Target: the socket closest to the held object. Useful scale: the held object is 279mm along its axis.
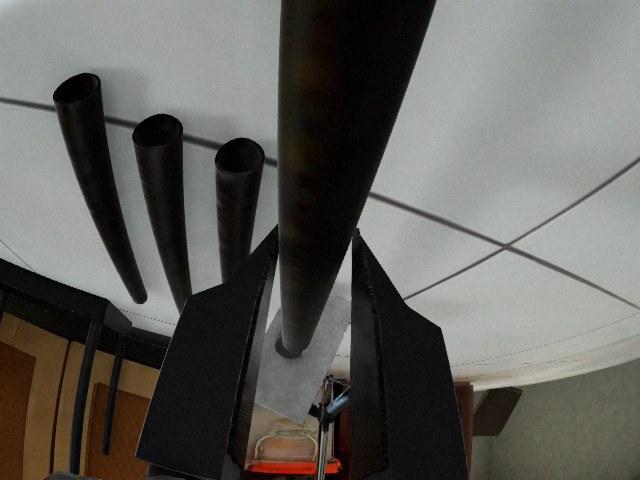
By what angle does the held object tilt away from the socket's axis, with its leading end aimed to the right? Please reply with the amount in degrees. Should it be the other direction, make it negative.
3.5

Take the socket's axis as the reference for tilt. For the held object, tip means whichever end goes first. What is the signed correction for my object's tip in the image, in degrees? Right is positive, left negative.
-3.5°
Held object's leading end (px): (296, 339)

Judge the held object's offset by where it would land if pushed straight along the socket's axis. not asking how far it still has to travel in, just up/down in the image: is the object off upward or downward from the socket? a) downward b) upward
b

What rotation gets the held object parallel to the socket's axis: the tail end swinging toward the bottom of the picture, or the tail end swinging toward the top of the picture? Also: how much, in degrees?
Down, 1.0 degrees

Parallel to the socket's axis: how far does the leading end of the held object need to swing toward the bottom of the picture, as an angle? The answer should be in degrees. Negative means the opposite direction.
-1.0
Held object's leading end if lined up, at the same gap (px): (291, 342)
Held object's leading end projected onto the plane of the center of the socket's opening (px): (295, 340)
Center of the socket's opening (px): (291, 342)
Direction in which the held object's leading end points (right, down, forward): [-0.10, 0.49, 0.87]
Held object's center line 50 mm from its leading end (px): (299, 320)
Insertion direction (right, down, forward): [-0.16, 0.47, 0.87]
